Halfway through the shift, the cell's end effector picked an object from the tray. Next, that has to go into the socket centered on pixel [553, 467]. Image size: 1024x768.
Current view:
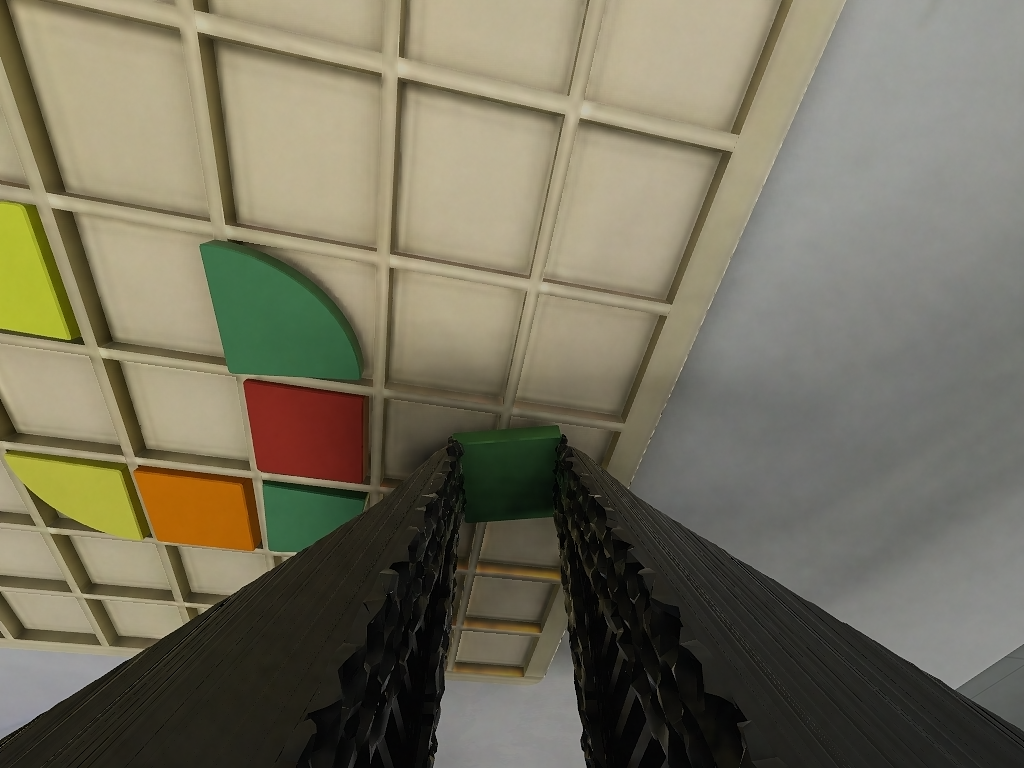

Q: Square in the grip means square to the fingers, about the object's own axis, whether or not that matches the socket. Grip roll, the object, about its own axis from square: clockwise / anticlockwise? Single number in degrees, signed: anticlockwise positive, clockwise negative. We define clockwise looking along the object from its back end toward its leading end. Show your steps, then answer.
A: Across its leading end, its midline runs from (459, 473) to (560, 466)
Square in the fingers, that would run from (459, 469) to (560, 470)
So it's rolled about 6° anticlockwise
Final answer: 6

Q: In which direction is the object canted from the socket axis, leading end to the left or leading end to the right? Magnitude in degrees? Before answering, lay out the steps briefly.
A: Leading end at (509, 470)
10 mm back along its center line: (510, 499)
If it were straight, that would be at (510, 498)
The difference has a component of 0.2 px to the right
At about 4.3 px/mm, that's 0.2 / 4.3 = 0.0 mm
Its back end leans asin(0.0 / 10) = 0° that way
Final answer: 0°

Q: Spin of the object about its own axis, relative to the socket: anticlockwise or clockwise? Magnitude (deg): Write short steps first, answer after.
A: Across its leading end, its midline runs from (459, 473) to (560, 466)
Matched to the socket, that would run from (459, 463) to (559, 476)
So it's rolled about 15° anticlockwise
Final answer: 15° anticlockwise

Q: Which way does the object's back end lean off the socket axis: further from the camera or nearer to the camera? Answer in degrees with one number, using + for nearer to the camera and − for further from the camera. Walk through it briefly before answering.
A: If it were straight, the object would be seen about 41° from end-on
It's seen about 41° from end-on
Its back end leans 41 - 41 = 0°
Final answer: 0

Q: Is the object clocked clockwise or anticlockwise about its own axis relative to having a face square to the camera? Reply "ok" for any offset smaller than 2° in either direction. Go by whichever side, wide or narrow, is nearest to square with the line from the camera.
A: anticlockwise

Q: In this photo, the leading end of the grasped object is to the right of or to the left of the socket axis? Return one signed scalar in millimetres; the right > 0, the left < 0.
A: -11.2

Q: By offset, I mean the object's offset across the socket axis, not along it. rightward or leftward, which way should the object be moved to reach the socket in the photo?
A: rightward

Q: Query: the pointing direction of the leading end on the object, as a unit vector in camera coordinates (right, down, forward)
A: [-0.02, -0.47, 0.88]

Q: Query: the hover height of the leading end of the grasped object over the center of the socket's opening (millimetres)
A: 0.5

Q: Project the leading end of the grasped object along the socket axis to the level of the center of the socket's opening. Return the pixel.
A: (509, 468)

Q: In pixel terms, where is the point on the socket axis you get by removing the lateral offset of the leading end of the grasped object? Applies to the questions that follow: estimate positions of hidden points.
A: (553, 468)
